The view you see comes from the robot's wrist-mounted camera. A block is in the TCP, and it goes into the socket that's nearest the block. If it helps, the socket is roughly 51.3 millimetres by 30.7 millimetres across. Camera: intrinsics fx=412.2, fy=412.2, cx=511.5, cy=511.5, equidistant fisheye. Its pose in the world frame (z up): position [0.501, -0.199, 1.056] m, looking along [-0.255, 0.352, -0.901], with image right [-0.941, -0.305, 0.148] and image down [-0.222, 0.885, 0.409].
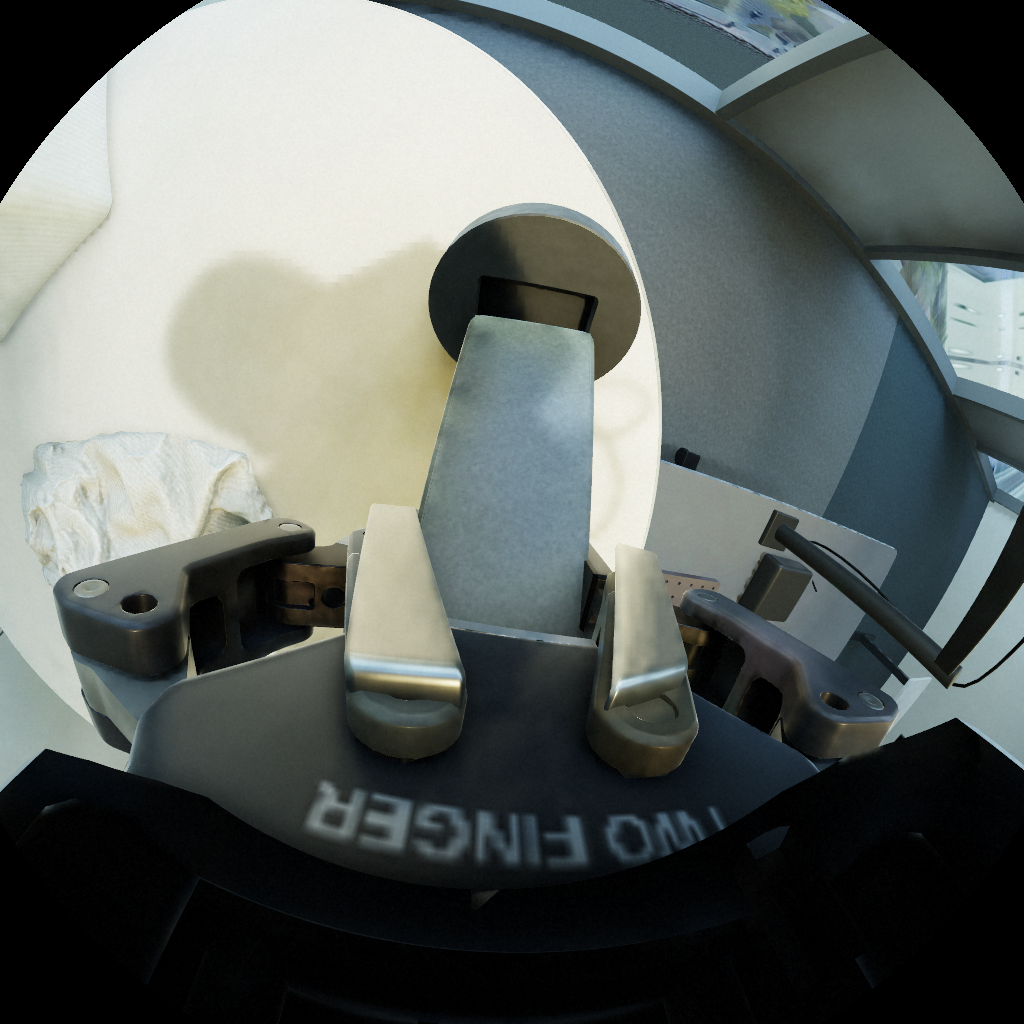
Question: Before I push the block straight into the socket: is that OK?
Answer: No. Swing the block's back end 8 degrees towards the camera, pivoting on its leading end. Shift the block 0.78 cm towards the camera. Then guide it straight in.

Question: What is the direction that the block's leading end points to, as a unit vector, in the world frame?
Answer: [-0.02, -0.69, -0.73]

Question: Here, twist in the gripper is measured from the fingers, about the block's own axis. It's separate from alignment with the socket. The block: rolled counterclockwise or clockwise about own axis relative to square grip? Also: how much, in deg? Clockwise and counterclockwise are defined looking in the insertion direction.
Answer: counterclockwise, 3 degrees

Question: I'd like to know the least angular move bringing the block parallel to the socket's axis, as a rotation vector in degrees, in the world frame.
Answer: [8, 1, -1]
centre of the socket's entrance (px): [533, 314]
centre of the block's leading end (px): [529, 346]
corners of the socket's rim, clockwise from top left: [478, 274], [600, 297], [582, 353], [472, 333]
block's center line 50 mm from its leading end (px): [515, 441]
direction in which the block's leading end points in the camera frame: [0.12, -0.90, 0.42]
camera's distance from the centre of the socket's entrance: 18.6 cm
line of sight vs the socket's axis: 29 degrees
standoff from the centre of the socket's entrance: 1.38 cm
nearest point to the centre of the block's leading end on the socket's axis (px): [531, 330]
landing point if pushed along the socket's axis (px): [531, 329]
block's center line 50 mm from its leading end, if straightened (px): [519, 428]
